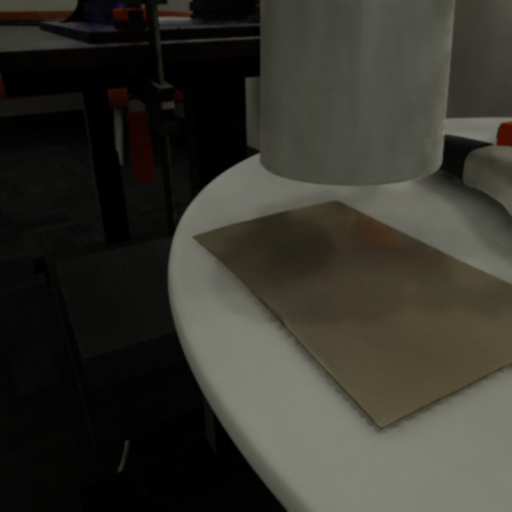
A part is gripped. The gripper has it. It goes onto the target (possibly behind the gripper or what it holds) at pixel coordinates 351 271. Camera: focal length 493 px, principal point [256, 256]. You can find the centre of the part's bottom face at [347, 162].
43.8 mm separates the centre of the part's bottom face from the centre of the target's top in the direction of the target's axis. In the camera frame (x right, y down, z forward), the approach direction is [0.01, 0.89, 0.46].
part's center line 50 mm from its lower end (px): [352, 58]
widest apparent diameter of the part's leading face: 180 px
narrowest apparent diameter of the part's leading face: 43 px
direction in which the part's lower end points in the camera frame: [0.03, 0.91, 0.41]
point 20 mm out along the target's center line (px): [355, 234]
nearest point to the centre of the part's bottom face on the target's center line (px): [359, 186]
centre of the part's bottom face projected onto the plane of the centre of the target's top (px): [341, 238]
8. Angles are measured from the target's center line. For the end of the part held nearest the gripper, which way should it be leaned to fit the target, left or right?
right
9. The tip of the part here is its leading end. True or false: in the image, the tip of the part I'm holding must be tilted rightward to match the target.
False
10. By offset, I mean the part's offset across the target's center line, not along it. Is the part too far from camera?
Yes
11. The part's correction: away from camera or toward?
Toward the camera.
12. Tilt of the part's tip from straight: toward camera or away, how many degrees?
Toward, 3°
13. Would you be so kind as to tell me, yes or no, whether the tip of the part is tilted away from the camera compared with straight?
No
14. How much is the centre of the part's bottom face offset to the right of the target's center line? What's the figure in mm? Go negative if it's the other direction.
-6.5
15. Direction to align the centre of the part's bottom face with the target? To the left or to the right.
right
